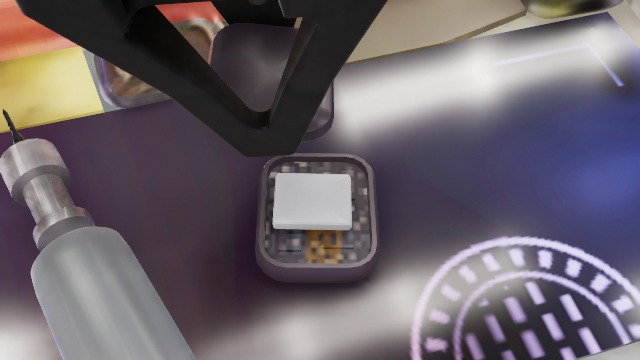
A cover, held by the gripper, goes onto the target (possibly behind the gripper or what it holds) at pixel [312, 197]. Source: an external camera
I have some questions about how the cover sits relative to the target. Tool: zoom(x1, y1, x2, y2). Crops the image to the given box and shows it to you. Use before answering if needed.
zoom(110, 0, 380, 270)
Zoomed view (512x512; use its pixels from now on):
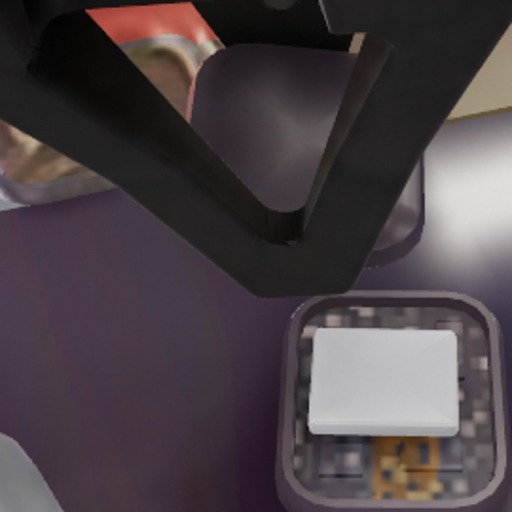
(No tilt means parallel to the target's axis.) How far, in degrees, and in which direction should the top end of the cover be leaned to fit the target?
6° to the left
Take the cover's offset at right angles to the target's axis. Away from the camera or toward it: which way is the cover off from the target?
away
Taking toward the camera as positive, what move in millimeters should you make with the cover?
16 mm
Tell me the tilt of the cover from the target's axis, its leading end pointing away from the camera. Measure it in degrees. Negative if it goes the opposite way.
0
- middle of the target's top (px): [384, 374]
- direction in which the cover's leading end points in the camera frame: [-0.13, 0.59, 0.80]
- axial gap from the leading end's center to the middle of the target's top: 34 mm
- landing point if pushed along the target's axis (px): [311, 297]
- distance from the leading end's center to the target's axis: 20 mm
